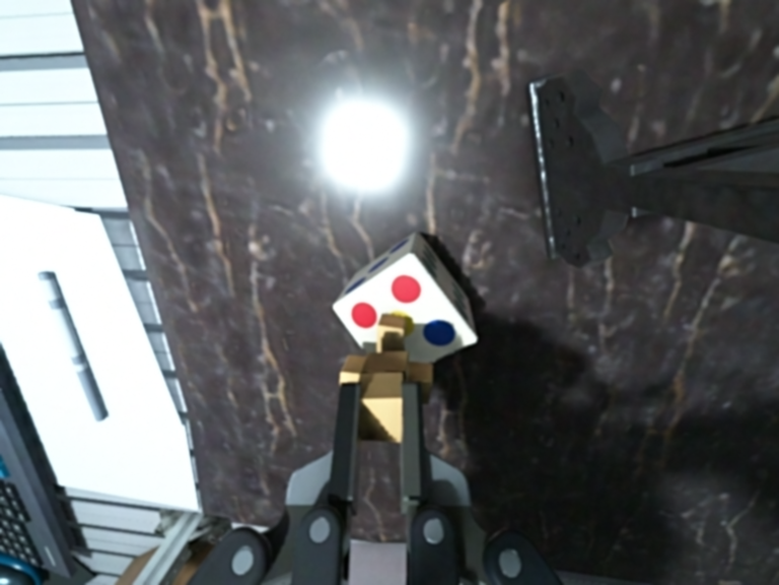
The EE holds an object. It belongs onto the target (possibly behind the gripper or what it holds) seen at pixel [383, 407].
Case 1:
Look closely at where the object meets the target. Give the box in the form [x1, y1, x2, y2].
[270, 320, 450, 500]
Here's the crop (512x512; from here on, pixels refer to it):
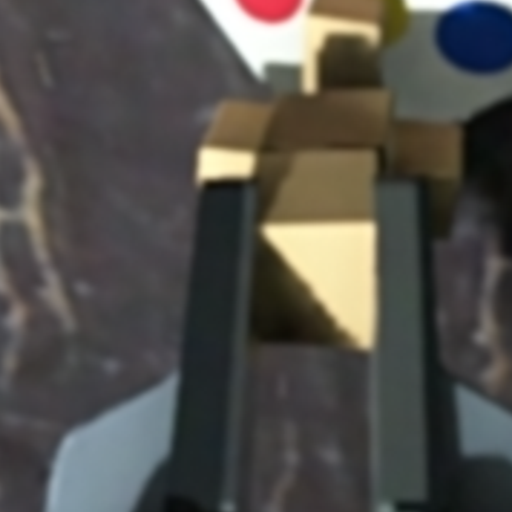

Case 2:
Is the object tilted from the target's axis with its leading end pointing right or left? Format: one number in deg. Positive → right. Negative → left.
-7

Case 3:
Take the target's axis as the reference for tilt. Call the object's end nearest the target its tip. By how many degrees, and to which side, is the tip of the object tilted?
7° to the left

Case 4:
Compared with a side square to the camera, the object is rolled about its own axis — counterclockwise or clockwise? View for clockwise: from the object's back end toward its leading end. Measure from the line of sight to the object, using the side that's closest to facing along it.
counterclockwise

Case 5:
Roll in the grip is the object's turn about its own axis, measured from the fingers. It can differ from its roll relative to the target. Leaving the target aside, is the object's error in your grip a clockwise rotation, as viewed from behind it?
No

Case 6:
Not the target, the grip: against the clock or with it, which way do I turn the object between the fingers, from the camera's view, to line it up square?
with

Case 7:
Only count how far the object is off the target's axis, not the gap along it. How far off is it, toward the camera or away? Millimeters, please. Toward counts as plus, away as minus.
+8.5 mm

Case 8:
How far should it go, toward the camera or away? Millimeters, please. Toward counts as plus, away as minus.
-8.5 mm

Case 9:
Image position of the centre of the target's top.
x=321, y=249

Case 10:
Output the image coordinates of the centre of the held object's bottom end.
x=315, y=209

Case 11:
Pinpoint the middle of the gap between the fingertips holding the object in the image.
x=316, y=206

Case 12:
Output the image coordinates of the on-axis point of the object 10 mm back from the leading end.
x=313, y=263

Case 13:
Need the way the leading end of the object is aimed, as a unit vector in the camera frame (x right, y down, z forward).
[0.01, -0.41, 0.91]

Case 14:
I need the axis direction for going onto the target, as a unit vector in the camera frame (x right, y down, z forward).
[0.13, -0.36, 0.92]

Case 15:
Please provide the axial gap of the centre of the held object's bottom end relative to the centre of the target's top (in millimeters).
2.4 mm

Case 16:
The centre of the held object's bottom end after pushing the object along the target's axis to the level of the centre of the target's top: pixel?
x=318, y=198
